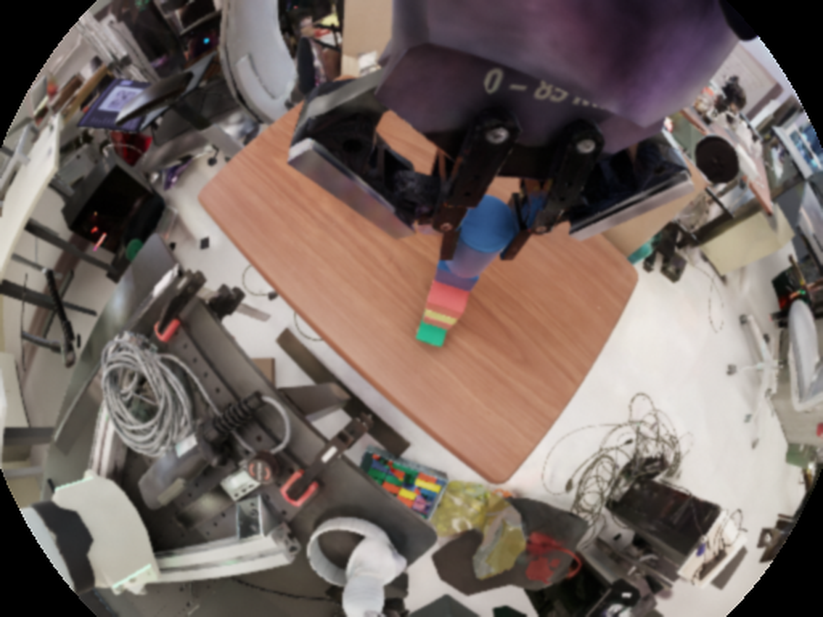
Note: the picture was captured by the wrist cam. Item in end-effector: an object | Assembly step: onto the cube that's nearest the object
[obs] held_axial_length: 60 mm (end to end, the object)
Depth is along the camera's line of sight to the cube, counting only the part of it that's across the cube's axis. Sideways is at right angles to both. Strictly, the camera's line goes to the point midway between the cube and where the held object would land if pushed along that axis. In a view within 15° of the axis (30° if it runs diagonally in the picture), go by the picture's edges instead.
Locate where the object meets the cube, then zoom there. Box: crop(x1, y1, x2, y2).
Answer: crop(380, 170, 550, 340)
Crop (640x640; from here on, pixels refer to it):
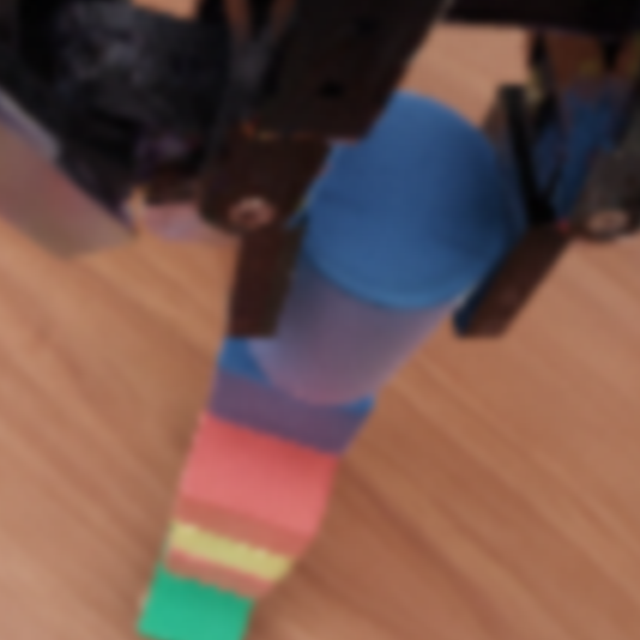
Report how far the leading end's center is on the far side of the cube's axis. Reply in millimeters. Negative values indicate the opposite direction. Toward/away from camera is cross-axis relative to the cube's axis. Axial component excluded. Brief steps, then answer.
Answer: Leading end at (328, 321), cube at (315, 318)
Gap along the axis ≈ 7.8 mm
Pushed straight on, it lands at (321, 338)
Its miss has a component of 16.1 px towards the camera
Scale that way ≈ 4.98 px/mm
Offset = 16.1 / 4.98 = 3.2 mm
Final answer: -3.2
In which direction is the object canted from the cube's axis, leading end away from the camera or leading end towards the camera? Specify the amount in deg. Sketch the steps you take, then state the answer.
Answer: Leading end at (328, 321)
50 mm back along its center line: (385, 225)
If it were straight, that would be at (386, 183)
The difference has a component of 37.4 px towards the camera
At about 6.27 px/mm, that's 37.4 / 6.27 = 6.0 mm
Its back end leans asin(6.0 / 50) = 7° that way, so its leading end points away from the camera
Final answer: Away, 7 degrees
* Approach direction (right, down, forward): [0.01, 0.22, 0.98]
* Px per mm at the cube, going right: 5.5
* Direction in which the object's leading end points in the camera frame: [0.02, 0.09, 1.00]
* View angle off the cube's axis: 24 degrees
